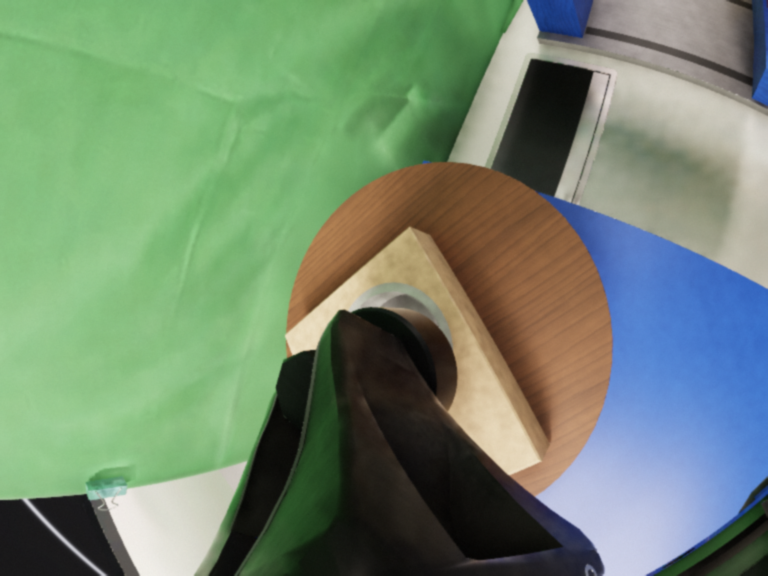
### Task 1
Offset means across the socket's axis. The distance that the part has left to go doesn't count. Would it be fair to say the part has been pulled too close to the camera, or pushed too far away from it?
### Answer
pulled
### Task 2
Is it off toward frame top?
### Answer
No
